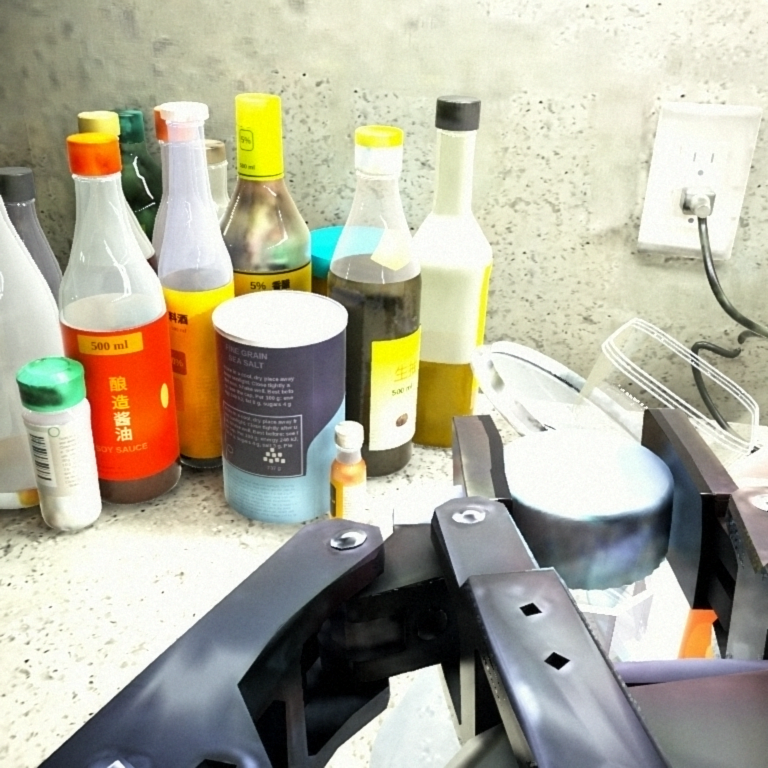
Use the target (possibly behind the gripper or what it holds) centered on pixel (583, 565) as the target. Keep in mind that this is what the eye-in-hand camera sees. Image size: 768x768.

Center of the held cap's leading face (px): [575, 536]
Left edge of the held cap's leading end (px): [489, 523]
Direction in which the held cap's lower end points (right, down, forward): [0.04, 0.91, 0.42]
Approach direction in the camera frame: [-0.03, 0.89, 0.45]
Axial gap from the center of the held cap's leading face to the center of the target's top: 7 mm
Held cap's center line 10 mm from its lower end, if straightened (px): [583, 490]
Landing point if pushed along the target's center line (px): [571, 564]
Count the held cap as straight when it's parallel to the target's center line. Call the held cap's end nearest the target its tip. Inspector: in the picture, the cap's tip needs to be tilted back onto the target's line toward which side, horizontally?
Left
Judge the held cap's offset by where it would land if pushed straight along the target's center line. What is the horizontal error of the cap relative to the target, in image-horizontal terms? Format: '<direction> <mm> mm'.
left 2 mm
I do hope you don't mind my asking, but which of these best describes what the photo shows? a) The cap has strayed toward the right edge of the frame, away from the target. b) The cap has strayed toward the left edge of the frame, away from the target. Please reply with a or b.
b
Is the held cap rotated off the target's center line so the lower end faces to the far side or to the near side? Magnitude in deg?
Near side, 1°
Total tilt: 4°
